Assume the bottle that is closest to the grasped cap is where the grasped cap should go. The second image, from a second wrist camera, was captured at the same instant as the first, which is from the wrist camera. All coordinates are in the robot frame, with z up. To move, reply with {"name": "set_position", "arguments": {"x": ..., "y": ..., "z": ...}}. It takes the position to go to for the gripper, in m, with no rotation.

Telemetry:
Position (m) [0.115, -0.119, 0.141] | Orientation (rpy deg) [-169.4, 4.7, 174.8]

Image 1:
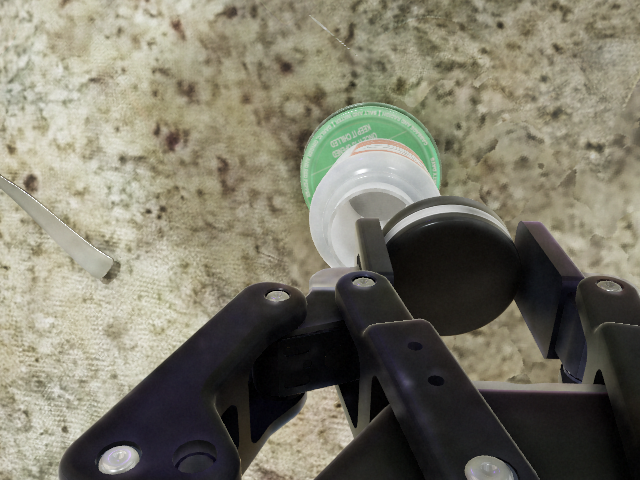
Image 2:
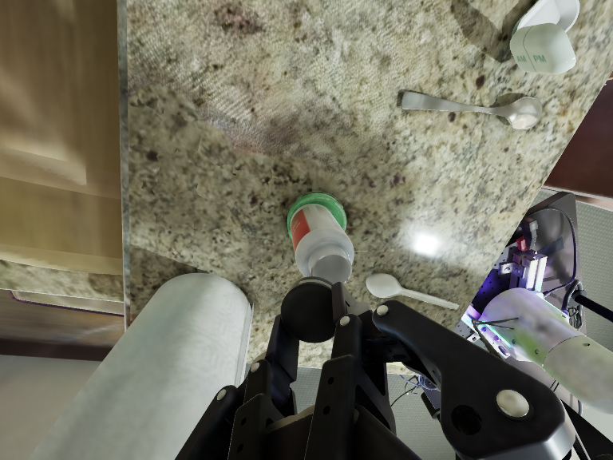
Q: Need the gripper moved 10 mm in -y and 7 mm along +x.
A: {"name": "set_position", "arguments": {"x": 0.122, "y": -0.129, "z": 0.141}}
